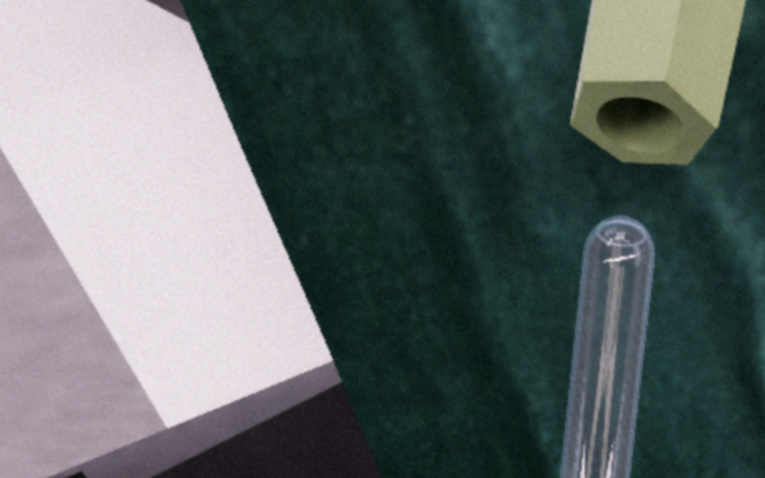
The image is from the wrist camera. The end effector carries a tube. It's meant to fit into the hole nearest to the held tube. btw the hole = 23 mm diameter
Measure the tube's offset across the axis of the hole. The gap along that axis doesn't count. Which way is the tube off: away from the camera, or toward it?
away
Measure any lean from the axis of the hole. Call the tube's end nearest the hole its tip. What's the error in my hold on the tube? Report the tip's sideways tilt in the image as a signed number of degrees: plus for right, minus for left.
-5°
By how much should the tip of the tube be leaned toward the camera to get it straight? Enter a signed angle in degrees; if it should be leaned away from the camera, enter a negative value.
6°
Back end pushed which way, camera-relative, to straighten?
Away from the camera.
